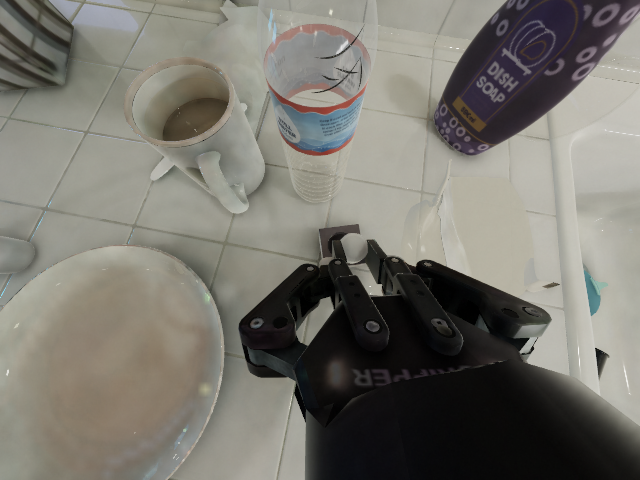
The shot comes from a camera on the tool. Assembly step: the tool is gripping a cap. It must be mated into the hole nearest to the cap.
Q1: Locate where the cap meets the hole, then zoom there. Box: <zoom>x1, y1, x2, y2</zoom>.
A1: <zoom>290, 190, 390, 290</zoom>
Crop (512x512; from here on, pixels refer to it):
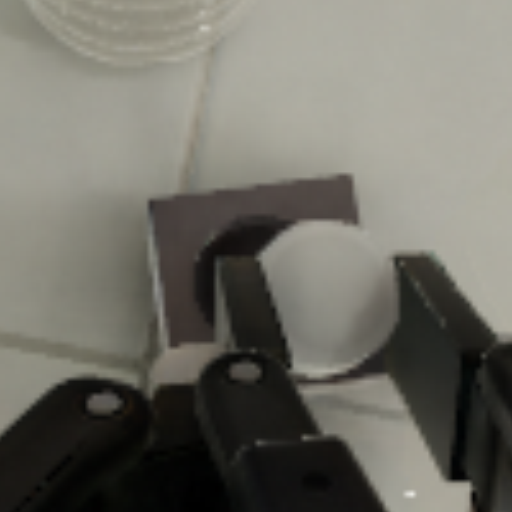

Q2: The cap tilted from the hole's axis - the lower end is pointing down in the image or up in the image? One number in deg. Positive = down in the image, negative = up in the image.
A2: -1

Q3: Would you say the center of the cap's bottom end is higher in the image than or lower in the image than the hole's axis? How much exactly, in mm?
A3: Lower, 8 mm

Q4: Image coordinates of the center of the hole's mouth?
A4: (260, 280)

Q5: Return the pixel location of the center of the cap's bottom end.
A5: (313, 303)

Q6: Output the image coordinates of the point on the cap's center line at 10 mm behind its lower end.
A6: (324, 294)

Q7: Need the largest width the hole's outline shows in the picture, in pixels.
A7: 136 px

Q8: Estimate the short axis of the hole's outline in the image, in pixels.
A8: 131 px

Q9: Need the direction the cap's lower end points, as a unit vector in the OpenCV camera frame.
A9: [-0.03, 0.20, 0.98]

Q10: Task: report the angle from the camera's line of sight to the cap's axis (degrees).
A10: 14 deg

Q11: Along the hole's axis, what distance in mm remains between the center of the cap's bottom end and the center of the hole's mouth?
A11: Unclear from nearly end-on: roughly 5 to 26 mm. A look from the side would settle it.

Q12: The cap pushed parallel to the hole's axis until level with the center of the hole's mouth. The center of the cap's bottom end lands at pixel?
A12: (295, 321)

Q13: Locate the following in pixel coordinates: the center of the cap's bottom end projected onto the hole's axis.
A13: (274, 259)
